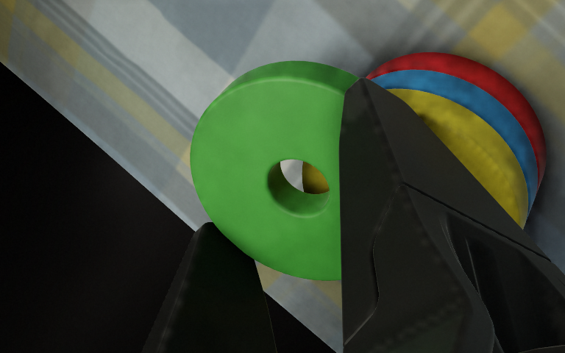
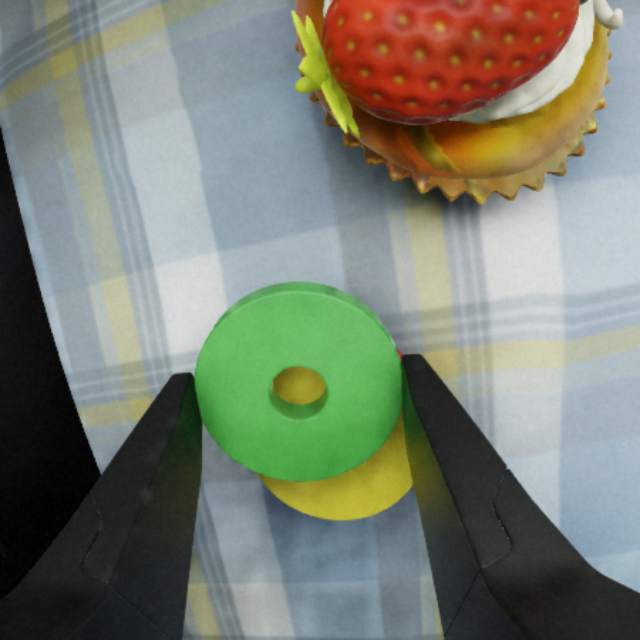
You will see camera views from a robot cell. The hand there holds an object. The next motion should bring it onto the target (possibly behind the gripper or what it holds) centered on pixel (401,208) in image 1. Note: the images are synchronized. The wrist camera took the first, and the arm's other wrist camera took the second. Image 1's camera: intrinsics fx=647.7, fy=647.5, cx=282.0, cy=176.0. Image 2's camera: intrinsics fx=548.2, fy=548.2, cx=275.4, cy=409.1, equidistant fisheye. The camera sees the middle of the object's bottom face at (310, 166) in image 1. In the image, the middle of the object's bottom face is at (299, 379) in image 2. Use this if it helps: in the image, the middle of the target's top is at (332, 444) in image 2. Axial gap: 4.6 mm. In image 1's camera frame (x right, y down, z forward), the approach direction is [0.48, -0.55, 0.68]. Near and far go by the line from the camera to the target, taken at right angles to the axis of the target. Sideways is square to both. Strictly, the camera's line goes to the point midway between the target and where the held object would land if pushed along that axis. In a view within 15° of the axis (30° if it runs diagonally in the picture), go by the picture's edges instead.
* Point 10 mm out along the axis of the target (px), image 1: (381, 240)
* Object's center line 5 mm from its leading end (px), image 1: (302, 180)

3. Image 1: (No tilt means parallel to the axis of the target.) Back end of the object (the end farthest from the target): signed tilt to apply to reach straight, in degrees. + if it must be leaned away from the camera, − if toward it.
9°

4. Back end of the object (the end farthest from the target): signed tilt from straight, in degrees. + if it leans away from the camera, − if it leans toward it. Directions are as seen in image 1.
-9°
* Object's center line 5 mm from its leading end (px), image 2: (299, 388)
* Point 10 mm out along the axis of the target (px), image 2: (325, 464)
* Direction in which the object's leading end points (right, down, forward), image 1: [0.34, -0.52, 0.79]
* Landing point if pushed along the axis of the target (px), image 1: (320, 154)

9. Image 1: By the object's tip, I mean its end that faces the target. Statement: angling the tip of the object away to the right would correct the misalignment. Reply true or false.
true

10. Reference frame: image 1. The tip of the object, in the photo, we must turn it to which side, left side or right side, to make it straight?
right
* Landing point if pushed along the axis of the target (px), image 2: (304, 372)

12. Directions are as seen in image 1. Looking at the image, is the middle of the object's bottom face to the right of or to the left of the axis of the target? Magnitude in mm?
Left, 19 mm

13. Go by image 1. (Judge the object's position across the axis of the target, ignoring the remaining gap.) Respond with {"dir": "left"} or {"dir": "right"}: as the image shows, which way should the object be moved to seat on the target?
{"dir": "right"}
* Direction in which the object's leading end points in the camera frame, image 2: [0.08, -0.45, 0.89]

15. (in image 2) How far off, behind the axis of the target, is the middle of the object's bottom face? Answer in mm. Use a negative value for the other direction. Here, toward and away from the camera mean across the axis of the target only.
-14

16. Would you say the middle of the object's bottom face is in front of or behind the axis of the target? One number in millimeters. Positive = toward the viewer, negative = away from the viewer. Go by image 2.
+14
